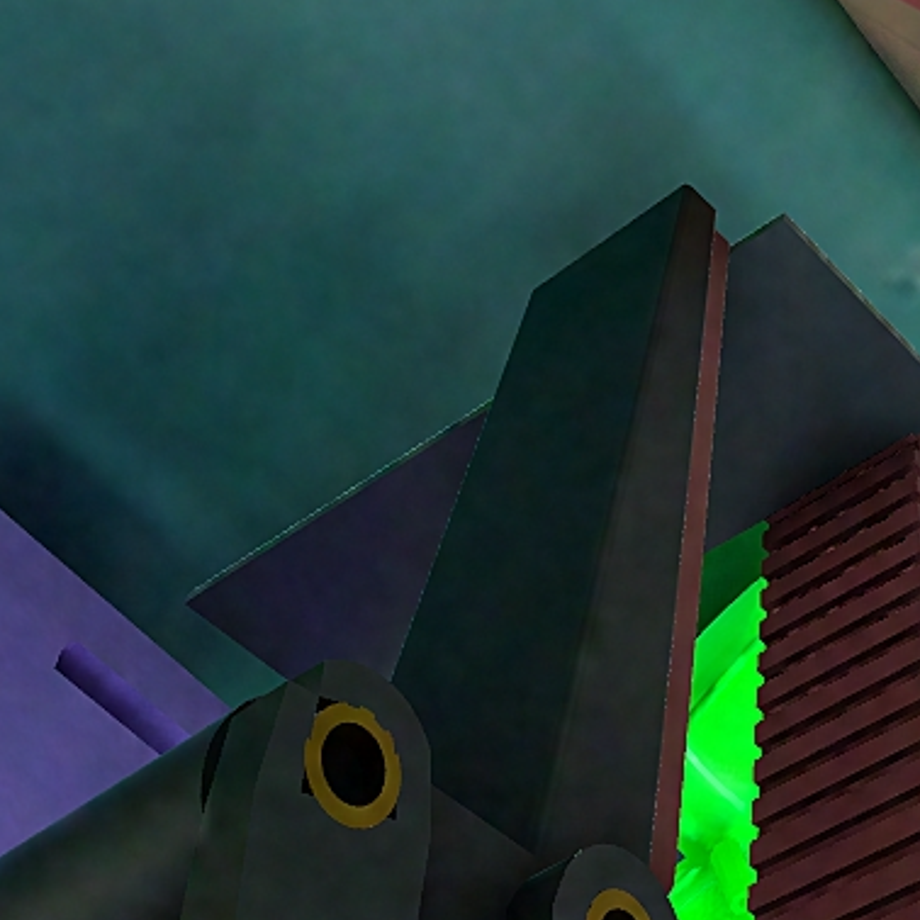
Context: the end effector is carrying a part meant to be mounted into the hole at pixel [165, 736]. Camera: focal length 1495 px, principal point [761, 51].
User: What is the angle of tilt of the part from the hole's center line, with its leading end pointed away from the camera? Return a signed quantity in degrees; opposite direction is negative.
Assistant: +14
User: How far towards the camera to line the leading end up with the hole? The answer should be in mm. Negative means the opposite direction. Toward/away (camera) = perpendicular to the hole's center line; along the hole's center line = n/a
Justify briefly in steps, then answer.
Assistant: Leading end at [282, 664], hole at [165, 736]
Gap along the axis ≈ 4.5 mm
Pushed straight in, it lands at [253, 681]
Its miss has a component of 104.2 px away from the camera
Scale that way ≈ 5.32 px/mm
Offset = 104.2 / 5.32 = 19.6 mm
Answer: +19.6
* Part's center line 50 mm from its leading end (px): [575, 489]
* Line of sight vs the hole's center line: 54°
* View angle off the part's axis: 45°
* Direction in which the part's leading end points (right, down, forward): [-0.78, 0.54, 0.33]
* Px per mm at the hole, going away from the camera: 5.9
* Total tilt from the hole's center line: 14°
